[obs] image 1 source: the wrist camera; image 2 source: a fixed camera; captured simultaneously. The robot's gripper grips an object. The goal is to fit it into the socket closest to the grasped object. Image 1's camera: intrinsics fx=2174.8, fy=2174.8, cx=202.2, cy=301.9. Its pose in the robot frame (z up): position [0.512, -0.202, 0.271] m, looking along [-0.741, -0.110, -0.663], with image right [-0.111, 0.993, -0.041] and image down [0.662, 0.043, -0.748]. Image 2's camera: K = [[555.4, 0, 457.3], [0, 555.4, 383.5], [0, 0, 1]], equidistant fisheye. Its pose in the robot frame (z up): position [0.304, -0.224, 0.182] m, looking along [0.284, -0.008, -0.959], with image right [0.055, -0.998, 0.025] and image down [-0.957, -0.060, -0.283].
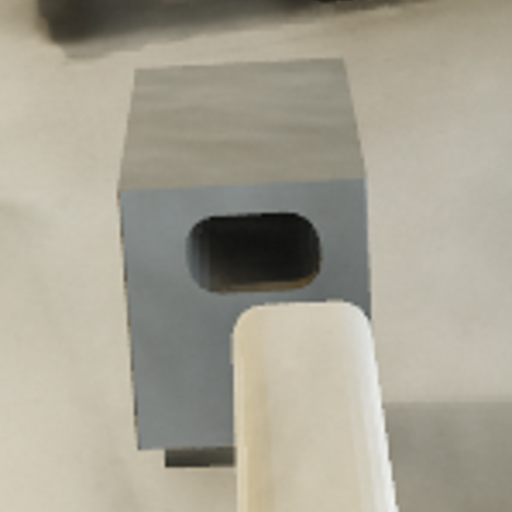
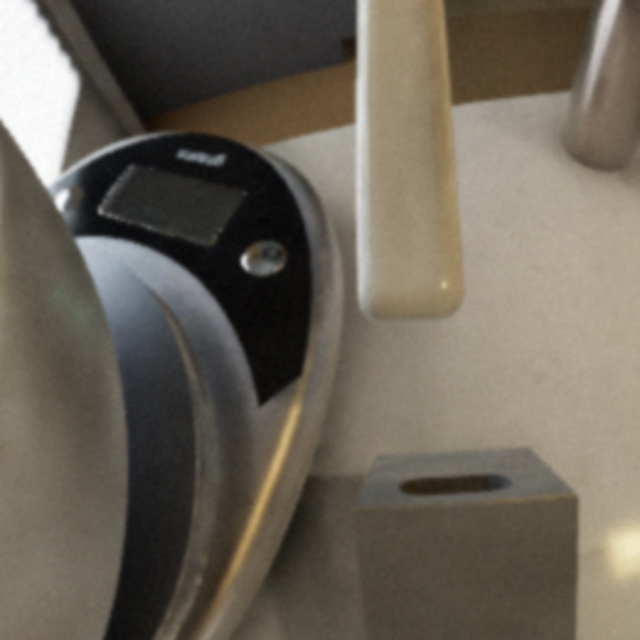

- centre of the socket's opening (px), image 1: x=253, y=253
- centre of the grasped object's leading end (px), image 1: x=300, y=324
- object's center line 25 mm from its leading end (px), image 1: x=312, y=451
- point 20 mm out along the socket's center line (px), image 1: x=255, y=314
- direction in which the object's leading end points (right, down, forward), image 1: [-0.01, -0.50, 0.86]
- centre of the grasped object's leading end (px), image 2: x=412, y=320
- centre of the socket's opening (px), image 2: x=455, y=484
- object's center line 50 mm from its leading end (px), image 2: x=400, y=40
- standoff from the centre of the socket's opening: 23.9 mm
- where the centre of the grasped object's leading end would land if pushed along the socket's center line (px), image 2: x=421, y=486
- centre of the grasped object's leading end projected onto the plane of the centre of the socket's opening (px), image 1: x=294, y=250

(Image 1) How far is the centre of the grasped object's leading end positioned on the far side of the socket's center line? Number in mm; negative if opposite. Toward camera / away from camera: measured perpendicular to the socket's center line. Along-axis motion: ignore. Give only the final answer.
0.0

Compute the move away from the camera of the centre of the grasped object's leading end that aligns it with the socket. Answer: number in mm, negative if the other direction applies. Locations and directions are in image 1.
0.0

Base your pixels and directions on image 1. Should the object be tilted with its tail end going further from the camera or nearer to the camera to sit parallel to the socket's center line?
nearer
